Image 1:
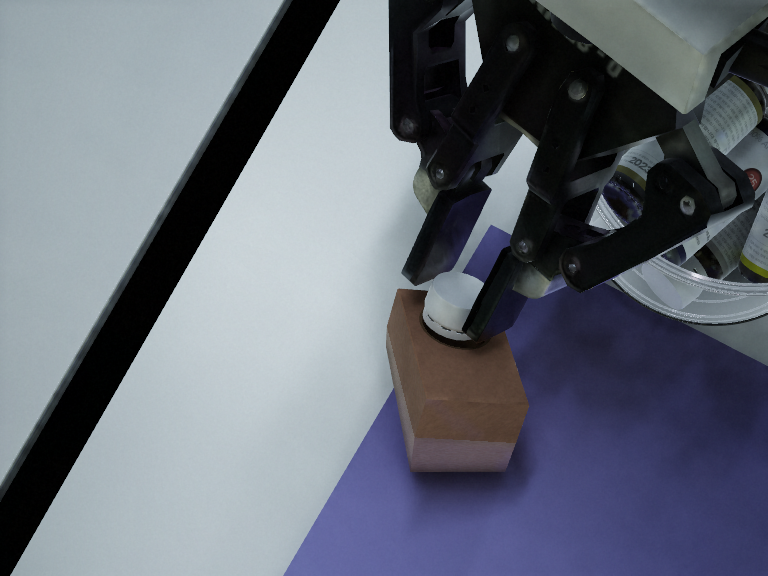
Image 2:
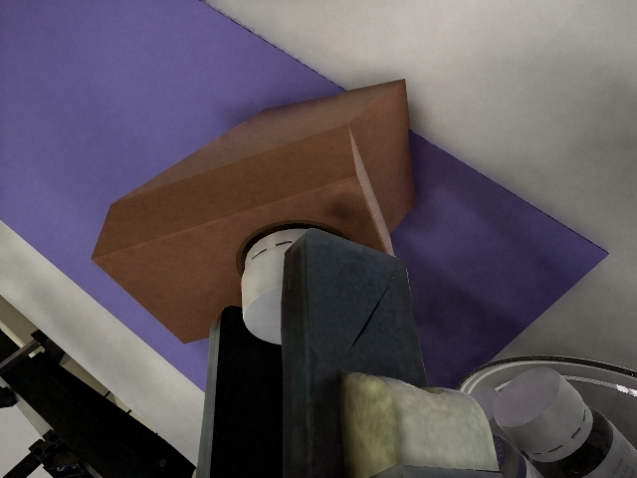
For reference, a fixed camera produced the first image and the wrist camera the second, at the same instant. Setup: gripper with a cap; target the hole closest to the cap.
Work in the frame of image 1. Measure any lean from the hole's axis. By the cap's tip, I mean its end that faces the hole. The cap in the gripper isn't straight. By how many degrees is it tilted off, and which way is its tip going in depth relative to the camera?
2.5°, tip toward the camera
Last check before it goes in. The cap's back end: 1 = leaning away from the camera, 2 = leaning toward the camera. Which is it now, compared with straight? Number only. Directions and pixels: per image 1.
1
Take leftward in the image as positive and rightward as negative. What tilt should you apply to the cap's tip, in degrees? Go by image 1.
-2.0°
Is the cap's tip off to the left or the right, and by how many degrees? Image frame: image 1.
The left, 2.0°
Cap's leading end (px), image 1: [451, 321]
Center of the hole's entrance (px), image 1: [455, 325]
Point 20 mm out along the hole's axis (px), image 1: [470, 278]
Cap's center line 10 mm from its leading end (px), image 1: [460, 298]
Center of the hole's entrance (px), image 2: [296, 263]
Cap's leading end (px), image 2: [295, 262]
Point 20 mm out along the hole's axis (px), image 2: [298, 346]
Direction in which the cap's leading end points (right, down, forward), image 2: [-0.09, -0.74, 0.66]
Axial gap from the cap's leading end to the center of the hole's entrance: 1.2 mm
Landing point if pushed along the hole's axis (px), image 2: [295, 258]
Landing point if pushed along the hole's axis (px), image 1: [451, 324]
